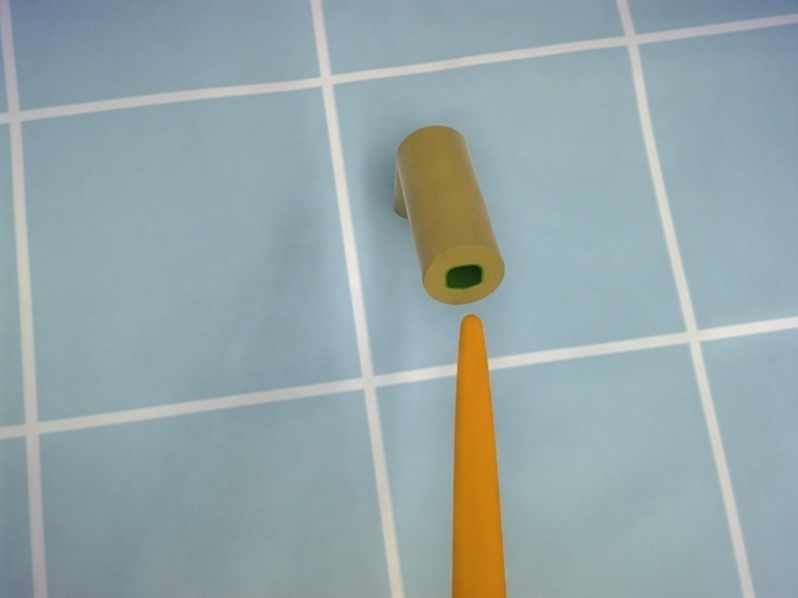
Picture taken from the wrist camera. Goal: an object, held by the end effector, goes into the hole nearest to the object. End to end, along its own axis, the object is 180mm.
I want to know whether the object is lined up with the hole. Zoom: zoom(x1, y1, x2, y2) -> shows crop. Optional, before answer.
zoom(350, 220, 580, 450)
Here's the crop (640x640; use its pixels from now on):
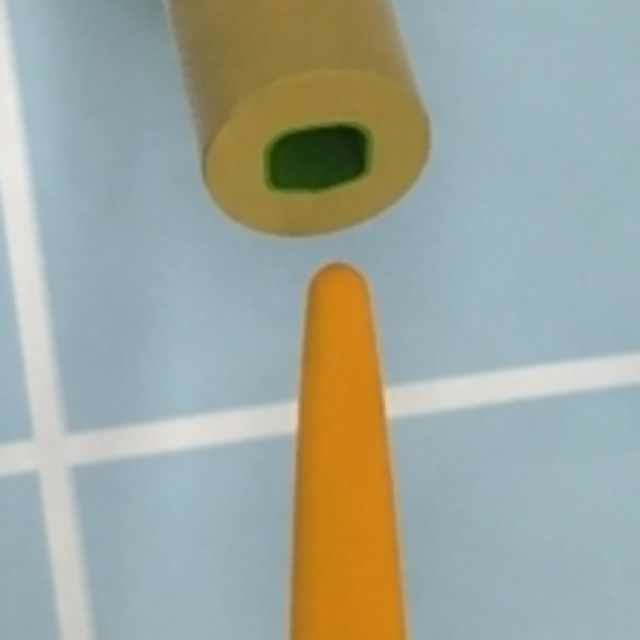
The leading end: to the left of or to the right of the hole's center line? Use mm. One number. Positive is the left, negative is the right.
0.6
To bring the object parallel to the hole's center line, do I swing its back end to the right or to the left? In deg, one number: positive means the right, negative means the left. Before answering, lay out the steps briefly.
Leading end at (337, 266)
20 mm back along its center line: (344, 527)
If it were straight, that would be at (399, 504)
The difference has a component of 59.6 px to the left
At about 15.96 px/mm, that's 59.6 / 15.96 = 3.7 mm
Its back end leans asin(3.7 / 20) = 11° that way, so its leading end points to the right
Answer: 11
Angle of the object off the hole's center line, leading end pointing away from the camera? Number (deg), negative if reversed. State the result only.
-4
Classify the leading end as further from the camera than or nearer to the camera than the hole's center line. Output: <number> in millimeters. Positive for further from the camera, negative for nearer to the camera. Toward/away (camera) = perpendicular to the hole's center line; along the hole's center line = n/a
2.5
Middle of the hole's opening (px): (318, 159)
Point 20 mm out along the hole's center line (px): (377, 383)
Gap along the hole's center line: 7.7 mm
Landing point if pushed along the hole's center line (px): (316, 184)
